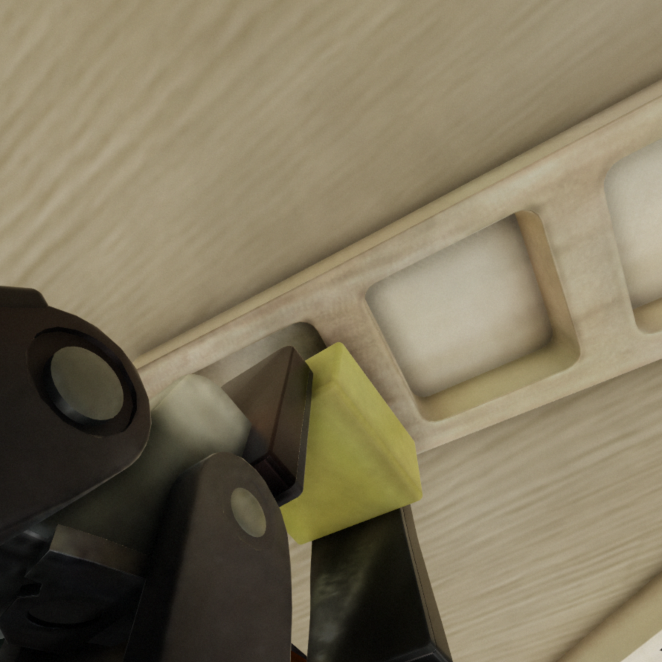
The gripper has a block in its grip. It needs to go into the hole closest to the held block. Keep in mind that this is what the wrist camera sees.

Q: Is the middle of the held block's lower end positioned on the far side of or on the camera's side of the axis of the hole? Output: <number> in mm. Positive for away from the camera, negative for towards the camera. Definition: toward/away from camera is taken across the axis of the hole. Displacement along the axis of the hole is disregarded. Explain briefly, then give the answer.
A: Leading end at [323, 421], hole at [279, 416]
Gap along the axis ≈ 6.0 mm
Pushed straight in, it lands at [323, 407]
Its miss has a component of 13.2 px towards the camera
Scale that way ≈ 3.42 px/mm
Offset = 13.2 / 3.42 = 3.9 mm
Answer: -3.9
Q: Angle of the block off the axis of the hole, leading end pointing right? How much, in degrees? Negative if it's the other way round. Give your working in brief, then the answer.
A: Leading end at [323, 421]
10 mm back along its center line: [318, 450]
If it were straight, that would be at [323, 448]
The difference has a component of 4.3 px left
At about 4.76 px/mm, that's 4.3 / 4.76 = 0.9 mm
Its back end leans asin(0.9 / 10) = 5° that way, so its leading end points right
Answer: 5
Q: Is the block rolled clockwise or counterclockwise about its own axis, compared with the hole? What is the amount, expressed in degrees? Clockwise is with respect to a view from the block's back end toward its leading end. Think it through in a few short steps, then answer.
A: Across its leading end, its midline runs from [272, 446] to [380, 392]
Matched to the hole, that would run from [267, 440] to [384, 399]
So it's rolled about 8° counterclockwise
Answer: 8° counterclockwise
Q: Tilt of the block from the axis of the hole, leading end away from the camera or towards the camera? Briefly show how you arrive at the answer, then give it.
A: If it were straight, the block would be seen about 34° from end-on
It's seen about 38° from end-on
Its back end leans 38 - 34 = 4° away from the camera, so its leading end points towards the camera
Answer: towards
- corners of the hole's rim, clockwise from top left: [169, 384], [310, 315], [382, 446], [254, 497]
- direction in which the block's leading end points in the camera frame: [0.13, -0.44, 0.89]
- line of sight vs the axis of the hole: 34°
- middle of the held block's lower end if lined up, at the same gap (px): [276, 430]
